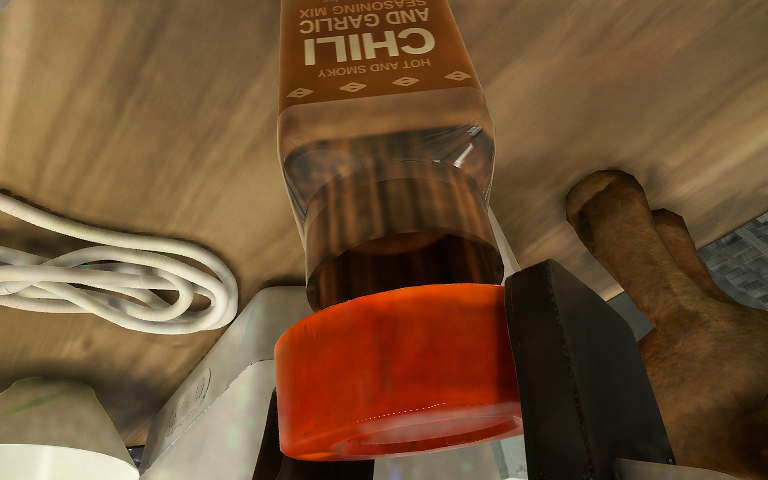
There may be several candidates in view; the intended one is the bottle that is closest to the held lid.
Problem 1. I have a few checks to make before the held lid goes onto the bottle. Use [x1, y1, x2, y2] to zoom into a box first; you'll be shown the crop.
[240, 80, 640, 480]
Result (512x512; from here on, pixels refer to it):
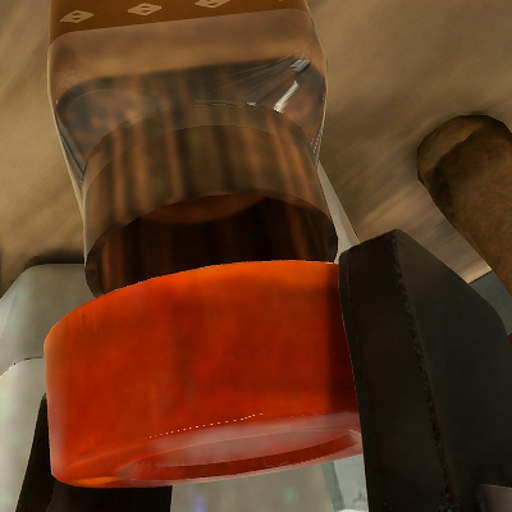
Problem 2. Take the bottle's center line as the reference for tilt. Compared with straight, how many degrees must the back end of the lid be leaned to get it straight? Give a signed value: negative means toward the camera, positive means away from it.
-9°
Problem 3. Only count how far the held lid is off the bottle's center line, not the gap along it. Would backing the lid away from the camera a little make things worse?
No
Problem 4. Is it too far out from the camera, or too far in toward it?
Too far in toward the camera, 5.1 mm.
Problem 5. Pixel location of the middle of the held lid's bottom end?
(221, 333)
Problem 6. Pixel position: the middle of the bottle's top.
(212, 267)
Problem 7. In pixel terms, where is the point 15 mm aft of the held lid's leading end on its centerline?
(240, 456)
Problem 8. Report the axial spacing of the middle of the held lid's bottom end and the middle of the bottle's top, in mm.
13.2 mm
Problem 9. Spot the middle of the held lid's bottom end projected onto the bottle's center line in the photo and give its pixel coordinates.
(225, 350)
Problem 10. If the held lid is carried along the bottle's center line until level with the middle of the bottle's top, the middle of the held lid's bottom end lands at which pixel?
(207, 249)
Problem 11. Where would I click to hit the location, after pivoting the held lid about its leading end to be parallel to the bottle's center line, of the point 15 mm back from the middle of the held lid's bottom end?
(239, 451)
